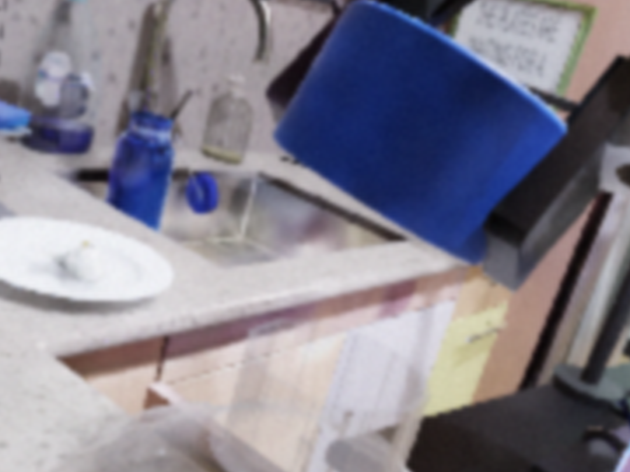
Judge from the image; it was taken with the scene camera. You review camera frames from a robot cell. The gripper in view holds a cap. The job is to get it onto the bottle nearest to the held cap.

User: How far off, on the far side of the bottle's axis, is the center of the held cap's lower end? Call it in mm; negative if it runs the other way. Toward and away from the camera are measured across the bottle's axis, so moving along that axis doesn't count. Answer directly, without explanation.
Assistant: -2
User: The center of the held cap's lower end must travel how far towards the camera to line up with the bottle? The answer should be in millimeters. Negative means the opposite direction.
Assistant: -2
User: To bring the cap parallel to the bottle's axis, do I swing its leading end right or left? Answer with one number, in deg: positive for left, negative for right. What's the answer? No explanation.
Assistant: -14.7
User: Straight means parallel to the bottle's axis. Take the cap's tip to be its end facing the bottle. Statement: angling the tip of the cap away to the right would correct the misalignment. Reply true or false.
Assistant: true
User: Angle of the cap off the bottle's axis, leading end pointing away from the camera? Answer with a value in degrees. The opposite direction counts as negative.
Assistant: -8.2
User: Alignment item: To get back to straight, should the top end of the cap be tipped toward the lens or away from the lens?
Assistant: The top end should be tipped 8.2° toward the lens.
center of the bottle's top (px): (338, 362)
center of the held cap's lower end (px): (374, 202)
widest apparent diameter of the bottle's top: 190 px
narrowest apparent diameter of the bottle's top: 77 px
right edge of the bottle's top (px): (431, 391)
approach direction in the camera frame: [-0.27, 0.90, 0.34]
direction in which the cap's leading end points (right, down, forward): [-0.52, 0.83, 0.21]
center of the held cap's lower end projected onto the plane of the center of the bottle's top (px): (325, 363)
